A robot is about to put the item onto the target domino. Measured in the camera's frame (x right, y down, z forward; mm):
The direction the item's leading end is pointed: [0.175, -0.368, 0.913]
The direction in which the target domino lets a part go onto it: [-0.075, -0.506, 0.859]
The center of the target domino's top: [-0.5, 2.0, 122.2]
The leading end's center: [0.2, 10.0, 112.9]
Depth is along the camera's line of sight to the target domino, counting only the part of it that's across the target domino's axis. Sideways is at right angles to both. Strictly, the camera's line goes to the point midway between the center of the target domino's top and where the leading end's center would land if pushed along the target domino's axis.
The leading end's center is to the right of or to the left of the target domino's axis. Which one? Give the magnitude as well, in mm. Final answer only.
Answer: Left, 0.5 mm

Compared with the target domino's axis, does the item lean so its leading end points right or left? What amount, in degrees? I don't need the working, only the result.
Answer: Right, 13.3 deg

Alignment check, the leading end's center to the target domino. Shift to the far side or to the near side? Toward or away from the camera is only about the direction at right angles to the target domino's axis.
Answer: Near side

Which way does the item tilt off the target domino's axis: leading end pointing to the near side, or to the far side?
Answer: Far side
